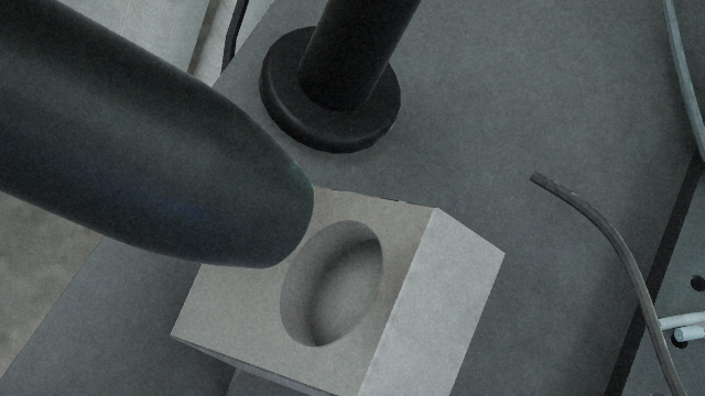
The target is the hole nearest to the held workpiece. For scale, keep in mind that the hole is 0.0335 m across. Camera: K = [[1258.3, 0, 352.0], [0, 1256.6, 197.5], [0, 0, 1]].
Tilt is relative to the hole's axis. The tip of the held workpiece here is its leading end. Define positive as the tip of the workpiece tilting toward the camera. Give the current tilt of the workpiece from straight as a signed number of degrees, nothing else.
2

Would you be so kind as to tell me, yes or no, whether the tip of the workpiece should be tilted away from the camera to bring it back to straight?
Yes

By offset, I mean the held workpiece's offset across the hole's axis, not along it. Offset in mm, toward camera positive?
3.0 mm

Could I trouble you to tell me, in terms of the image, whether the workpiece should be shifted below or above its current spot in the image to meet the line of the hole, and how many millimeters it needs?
Below, 7.0 mm

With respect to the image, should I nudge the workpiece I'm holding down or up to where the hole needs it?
down

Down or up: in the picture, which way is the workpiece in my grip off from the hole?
up

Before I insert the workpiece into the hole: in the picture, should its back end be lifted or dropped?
Lifted

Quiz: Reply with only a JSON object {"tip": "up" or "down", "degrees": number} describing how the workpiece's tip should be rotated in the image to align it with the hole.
{"tip": "down", "degrees": 3}

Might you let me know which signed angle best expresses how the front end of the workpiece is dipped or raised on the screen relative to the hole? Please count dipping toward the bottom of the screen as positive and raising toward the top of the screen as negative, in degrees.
-3°
